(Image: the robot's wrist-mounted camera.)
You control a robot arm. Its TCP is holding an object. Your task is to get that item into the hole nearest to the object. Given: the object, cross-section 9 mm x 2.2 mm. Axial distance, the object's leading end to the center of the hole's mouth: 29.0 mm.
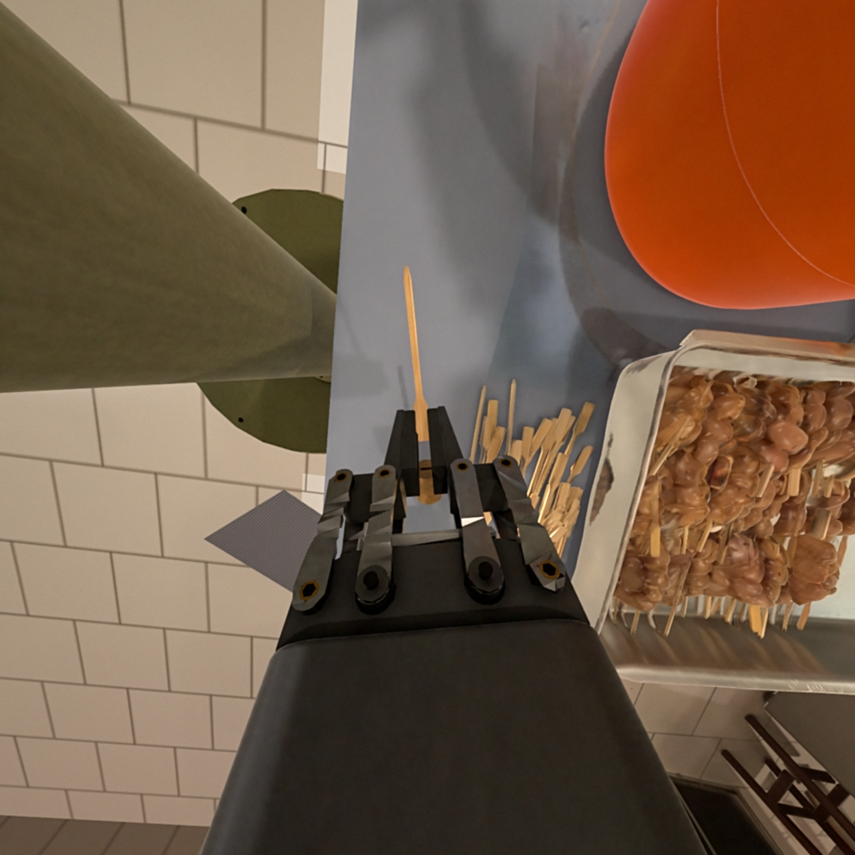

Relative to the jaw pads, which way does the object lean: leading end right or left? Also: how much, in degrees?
0°
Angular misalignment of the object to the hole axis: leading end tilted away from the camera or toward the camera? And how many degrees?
0°
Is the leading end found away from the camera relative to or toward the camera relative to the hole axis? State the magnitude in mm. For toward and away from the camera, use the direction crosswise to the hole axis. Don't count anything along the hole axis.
Toward, 1.9 mm
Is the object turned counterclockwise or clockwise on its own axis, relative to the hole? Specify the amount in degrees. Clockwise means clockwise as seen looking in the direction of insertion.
Hard to tell from this view: probably between 19° clockwise and 11° counterclockwise. A closer look or another angle would help.
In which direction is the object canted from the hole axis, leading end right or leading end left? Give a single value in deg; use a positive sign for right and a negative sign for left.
0
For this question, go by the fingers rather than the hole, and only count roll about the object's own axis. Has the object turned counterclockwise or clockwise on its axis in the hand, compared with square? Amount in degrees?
Can't tell exactly from this view: somewhere between 14° clockwise and 16° counterclockwise. I'd look again from closer, or from another side.
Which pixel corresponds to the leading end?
[423, 440]
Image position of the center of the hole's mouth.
[426, 468]
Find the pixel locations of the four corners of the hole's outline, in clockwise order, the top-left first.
[420, 467], [432, 466], [433, 469], [420, 470]
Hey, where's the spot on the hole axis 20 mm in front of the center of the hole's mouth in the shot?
[424, 448]
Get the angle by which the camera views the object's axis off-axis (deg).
54°
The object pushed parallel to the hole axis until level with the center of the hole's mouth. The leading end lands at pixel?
[426, 470]
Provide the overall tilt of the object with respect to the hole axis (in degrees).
0°
